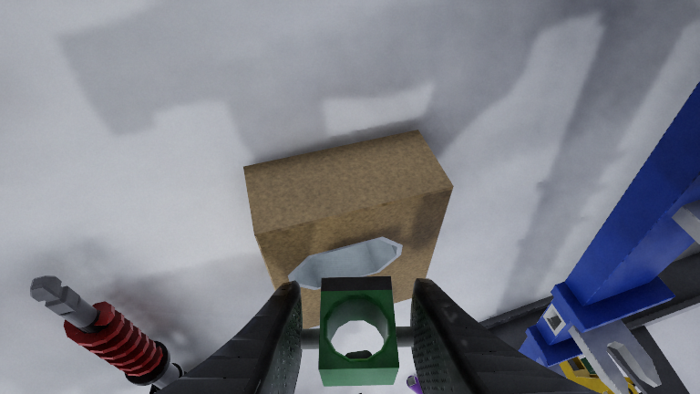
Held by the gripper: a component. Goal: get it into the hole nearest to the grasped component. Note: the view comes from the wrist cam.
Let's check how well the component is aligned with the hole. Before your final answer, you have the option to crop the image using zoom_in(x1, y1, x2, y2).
zoom_in(190, 184, 400, 394)
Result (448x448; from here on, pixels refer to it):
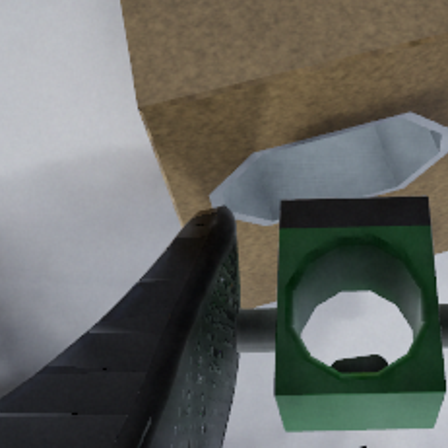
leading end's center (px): (354, 225)
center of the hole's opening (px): (334, 172)
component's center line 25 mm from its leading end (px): (359, 394)
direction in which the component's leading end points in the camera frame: [-0.02, -0.78, 0.62]
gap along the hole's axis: 10.0 mm
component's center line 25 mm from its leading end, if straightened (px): (407, 385)
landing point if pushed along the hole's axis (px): (336, 170)
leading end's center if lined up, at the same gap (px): (352, 226)

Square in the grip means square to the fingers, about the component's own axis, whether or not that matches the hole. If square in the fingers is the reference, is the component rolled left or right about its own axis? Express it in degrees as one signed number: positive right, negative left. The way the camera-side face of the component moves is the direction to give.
-0.6

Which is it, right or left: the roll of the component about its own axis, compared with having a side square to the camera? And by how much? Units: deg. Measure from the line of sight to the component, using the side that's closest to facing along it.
right, 0.7°
